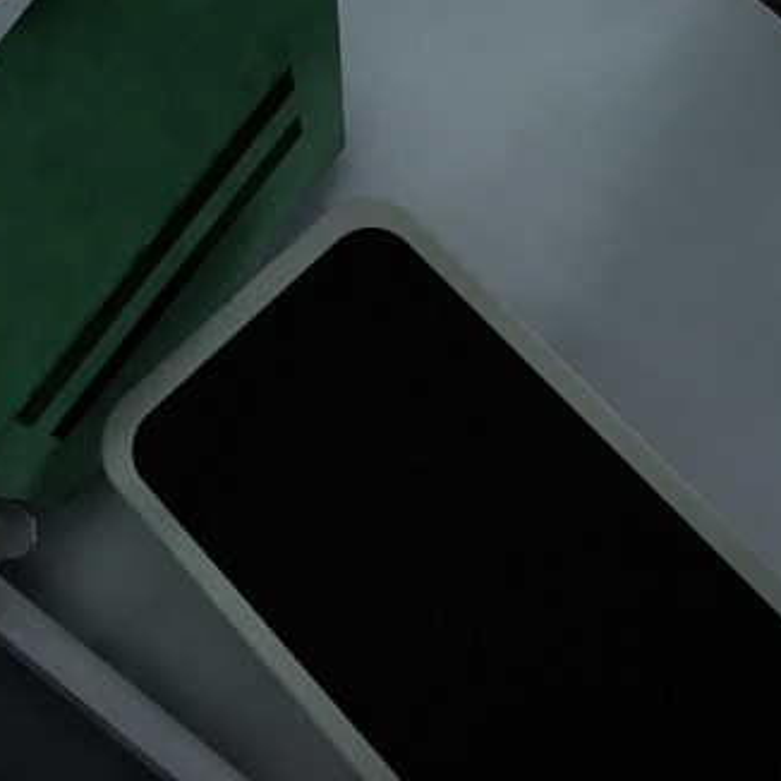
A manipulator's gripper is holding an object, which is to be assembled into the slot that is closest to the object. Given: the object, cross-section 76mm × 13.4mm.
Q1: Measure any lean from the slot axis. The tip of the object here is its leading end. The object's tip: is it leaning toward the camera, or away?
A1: away
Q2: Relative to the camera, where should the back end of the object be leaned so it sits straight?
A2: Away from the camera
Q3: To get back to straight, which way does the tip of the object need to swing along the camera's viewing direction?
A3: Toward the camera
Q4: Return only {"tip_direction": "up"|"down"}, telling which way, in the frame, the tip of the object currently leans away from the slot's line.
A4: {"tip_direction": "up"}
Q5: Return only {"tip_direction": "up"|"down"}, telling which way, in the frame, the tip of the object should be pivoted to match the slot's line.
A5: {"tip_direction": "down"}
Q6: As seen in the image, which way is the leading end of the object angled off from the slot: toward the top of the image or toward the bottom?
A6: top
